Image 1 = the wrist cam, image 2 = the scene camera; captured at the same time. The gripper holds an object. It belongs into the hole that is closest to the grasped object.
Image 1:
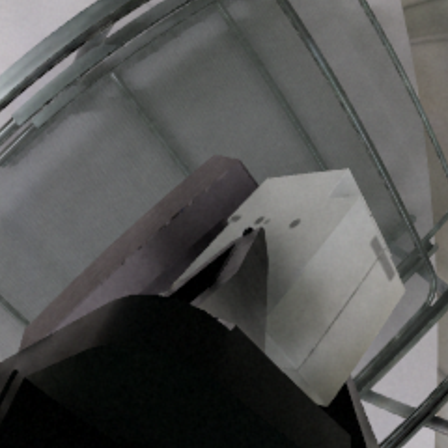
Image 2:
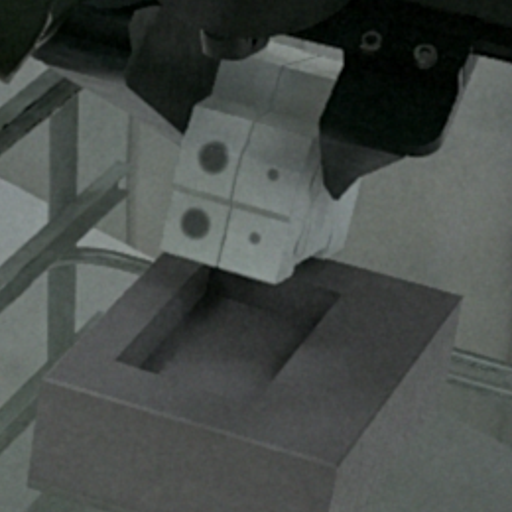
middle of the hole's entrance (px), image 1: [176, 325]
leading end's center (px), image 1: [229, 283]
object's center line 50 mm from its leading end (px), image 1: [332, 320]
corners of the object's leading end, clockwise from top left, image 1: [266, 178], [313, 245], [193, 388], [124, 330]
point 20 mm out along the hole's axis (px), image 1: [189, 352]
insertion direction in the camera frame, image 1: [-0.41, -0.28, 0.87]
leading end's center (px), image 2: [253, 249]
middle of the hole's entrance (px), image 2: [231, 326]
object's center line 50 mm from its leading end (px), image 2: [297, 63]
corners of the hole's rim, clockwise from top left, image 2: [212, 253], [345, 290], [252, 405], [110, 363]
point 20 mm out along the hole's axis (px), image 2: [243, 256]
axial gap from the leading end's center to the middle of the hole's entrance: 11 mm
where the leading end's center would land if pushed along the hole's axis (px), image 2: [247, 286]
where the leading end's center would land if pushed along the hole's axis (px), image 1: [219, 273]
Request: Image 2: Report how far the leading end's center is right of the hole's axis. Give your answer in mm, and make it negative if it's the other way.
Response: 2
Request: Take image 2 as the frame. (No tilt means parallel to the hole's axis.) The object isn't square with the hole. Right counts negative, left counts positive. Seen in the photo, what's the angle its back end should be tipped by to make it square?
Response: 3°
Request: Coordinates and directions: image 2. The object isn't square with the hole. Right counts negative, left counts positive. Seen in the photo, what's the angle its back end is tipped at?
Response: -3°
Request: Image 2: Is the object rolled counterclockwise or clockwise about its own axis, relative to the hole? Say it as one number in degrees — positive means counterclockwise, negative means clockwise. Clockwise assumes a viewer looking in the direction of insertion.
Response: 0
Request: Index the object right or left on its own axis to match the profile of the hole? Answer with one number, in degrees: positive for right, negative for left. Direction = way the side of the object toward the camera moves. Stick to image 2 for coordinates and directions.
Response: 0
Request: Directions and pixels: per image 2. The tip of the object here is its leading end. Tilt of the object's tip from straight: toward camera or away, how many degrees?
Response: Toward, 13°
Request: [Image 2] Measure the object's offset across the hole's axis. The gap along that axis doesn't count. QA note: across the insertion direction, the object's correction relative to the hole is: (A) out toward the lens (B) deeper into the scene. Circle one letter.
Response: A
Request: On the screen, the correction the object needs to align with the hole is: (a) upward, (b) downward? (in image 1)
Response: (b) downward
